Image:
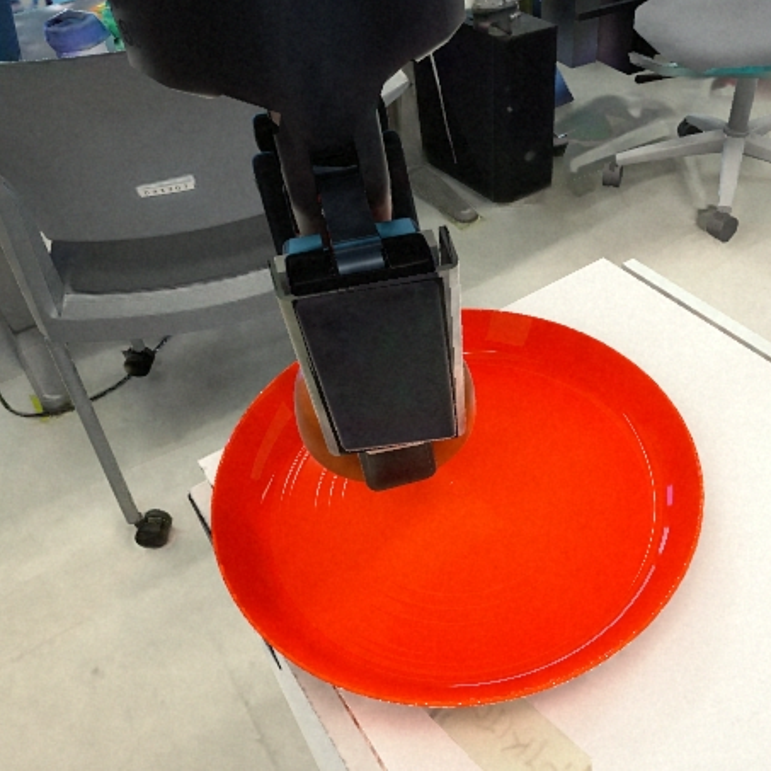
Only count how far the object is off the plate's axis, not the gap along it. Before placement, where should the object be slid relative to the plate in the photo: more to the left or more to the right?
It should be slid more to the right.
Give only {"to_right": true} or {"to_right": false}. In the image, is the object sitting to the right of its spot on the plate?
{"to_right": false}
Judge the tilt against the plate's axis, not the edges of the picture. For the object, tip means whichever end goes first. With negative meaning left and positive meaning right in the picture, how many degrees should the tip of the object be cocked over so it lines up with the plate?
4°
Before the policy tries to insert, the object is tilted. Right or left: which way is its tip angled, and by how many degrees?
Left, 4 degrees
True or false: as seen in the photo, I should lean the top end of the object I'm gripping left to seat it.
True
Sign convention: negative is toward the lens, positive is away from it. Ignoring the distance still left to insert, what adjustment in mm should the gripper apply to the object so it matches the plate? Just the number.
2.1
